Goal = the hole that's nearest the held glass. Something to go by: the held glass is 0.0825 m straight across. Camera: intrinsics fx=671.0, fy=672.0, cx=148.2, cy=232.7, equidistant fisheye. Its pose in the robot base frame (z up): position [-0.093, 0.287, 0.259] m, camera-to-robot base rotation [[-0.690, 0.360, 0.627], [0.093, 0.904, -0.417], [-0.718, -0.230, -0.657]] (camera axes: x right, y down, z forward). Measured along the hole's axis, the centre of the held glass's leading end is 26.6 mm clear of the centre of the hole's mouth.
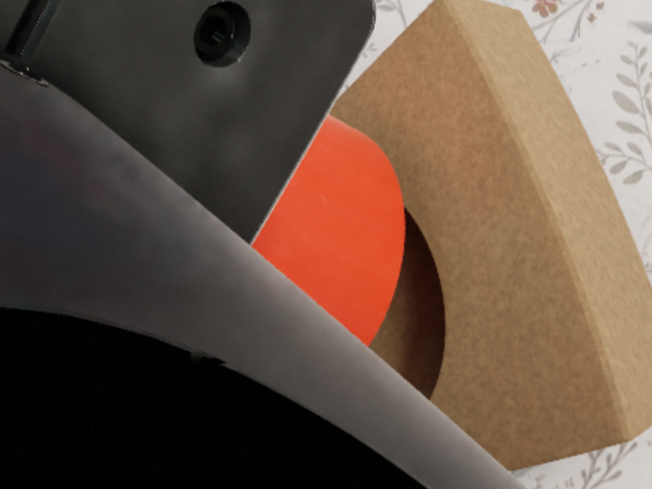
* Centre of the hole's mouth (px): (341, 311)
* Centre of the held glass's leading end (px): (285, 265)
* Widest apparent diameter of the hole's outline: 275 px
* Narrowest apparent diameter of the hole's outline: 178 px
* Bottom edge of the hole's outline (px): (356, 445)
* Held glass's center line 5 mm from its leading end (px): (272, 260)
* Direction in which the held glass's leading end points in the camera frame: [0.83, 0.31, 0.46]
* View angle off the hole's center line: 50 degrees
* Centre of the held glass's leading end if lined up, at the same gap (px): (271, 323)
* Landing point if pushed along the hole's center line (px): (357, 256)

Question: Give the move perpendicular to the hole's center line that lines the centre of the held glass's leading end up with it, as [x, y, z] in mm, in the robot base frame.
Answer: [12.9, 11.7, -7.5]

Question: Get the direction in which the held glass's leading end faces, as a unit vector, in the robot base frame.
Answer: [-0.17, 0.17, -0.97]

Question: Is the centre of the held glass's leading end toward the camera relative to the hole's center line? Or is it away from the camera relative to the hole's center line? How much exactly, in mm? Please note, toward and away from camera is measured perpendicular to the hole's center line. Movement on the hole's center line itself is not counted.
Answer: Toward, 11 mm

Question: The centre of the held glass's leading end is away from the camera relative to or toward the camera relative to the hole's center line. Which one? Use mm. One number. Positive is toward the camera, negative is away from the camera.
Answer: 11

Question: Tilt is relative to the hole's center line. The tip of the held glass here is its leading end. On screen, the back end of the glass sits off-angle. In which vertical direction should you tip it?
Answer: Down

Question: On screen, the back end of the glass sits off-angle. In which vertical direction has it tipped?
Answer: Up

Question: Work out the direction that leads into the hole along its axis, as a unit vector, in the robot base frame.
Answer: [-0.39, -0.15, -0.91]

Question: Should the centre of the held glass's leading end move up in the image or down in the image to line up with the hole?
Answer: Down

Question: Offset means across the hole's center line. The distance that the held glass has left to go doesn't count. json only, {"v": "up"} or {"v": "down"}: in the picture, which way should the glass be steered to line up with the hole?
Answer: {"v": "down"}

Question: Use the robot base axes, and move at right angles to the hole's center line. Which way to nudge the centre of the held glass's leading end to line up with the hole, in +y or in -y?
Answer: +y

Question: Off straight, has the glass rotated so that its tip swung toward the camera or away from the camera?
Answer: Away from the camera

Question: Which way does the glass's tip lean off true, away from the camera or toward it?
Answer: Away

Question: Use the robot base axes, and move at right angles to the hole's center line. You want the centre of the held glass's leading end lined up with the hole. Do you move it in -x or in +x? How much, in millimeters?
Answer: +x, 13 mm
